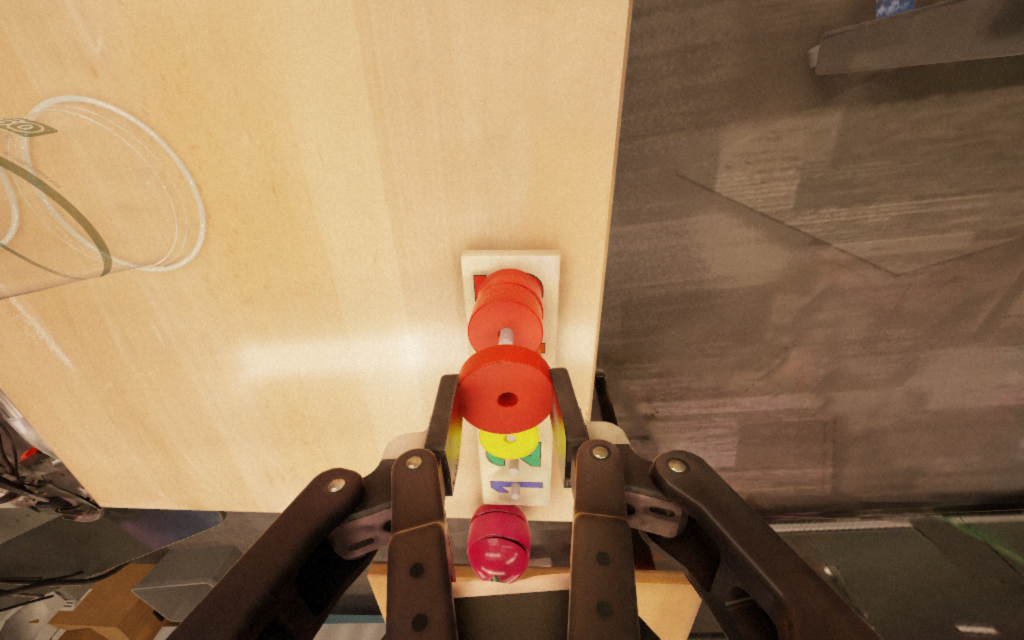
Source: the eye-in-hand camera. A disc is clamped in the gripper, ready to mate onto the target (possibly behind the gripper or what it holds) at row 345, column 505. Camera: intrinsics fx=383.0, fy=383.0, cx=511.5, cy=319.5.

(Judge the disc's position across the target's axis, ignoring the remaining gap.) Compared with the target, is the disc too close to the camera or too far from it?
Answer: Too close
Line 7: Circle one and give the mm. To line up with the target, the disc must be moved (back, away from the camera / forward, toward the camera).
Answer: Back, away from the camera, 3 mm
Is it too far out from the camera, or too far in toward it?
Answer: Too far in toward the camera, 3 mm.
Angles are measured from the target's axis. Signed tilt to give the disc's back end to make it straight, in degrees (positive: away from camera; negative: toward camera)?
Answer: -3°
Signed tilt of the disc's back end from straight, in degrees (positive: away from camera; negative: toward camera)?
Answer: +3°
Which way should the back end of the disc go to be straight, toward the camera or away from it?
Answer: Toward the camera, by 3°.
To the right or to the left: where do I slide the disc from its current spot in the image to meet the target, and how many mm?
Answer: To the left, 2 mm
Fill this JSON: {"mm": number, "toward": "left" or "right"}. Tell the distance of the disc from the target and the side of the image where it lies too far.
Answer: {"mm": 2, "toward": "right"}
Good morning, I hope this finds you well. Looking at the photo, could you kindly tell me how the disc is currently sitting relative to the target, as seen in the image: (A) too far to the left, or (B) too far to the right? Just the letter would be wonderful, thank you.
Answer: B
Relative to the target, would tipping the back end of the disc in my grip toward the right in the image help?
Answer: No
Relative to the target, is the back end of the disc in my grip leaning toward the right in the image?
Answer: Yes
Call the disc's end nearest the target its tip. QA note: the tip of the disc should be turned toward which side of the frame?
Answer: Right
